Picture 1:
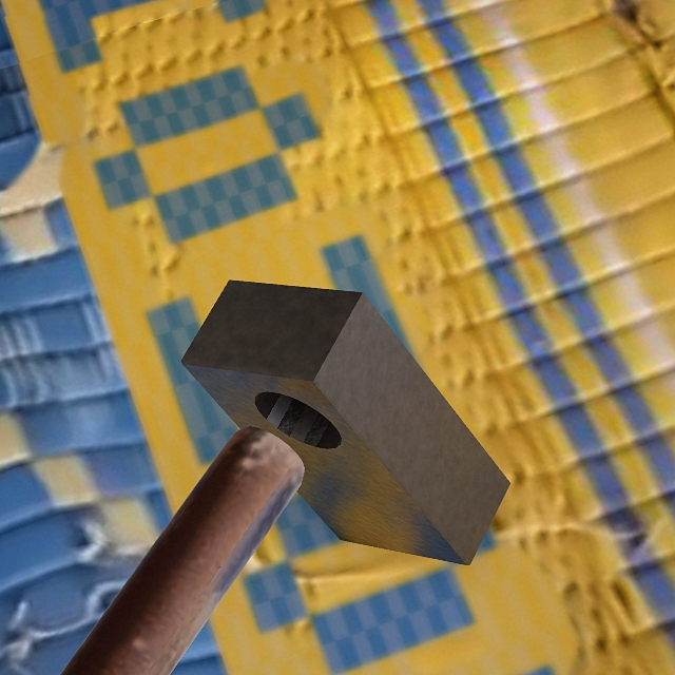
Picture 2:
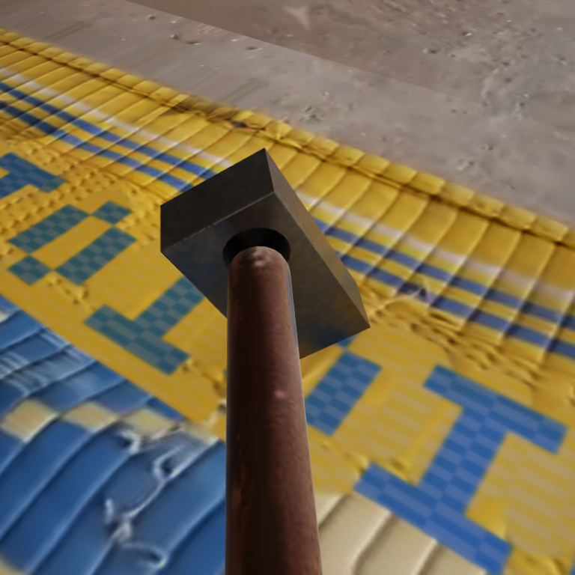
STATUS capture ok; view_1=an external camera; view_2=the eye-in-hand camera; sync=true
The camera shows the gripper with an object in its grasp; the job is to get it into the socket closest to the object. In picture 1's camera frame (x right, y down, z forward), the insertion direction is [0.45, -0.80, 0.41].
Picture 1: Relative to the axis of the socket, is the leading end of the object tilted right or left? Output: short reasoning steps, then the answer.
Leading end at (272, 451)
50 mm back along its center line: (164, 604)
If it were straight, that would be at (180, 616)
The difference has a component of 19.3 px left
At about 4.02 px/mm, that's 19.3 / 4.02 = 4.8 mm
Its rear end leans asin(4.8 / 50) = 6° that way, so its leading end points right
Answer: right
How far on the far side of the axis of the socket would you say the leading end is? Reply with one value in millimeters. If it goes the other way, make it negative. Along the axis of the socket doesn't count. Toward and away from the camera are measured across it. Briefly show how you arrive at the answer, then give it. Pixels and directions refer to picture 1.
Picture 1: leading end at (272, 451), socket at (297, 420)
Picture 2: leading end at (258, 268), socket at (256, 254)
Let g be the gap along the axis, d the offset away from picture 1's camera, and s the offset to the right in picture 1
s ≈ -1.9 mm
In picture 1 it looks 10.3 mm out along the axis: 0.93 g + 0.37 d = 10.3
In picture 2 it looks 5.1 mm out along the axis: 0.67 g + 0.69 d + 0.28 s = 5.1
Solving: g = 12.8 mm, d = -4.2 mm
Answer: -4.2
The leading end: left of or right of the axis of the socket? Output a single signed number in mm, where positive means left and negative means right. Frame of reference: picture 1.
1.9
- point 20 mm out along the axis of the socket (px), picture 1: (262, 483)
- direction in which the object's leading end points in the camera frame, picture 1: [0.52, -0.73, 0.44]
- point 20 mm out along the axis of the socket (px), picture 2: (262, 292)
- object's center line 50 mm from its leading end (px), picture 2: (263, 376)
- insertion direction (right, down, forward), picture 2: [-0.15, -0.70, 0.70]
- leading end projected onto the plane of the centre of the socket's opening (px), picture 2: (254, 245)
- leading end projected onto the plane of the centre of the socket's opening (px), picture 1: (294, 411)
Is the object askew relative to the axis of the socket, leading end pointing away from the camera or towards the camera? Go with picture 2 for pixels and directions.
away
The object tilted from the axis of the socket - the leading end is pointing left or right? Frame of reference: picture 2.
right
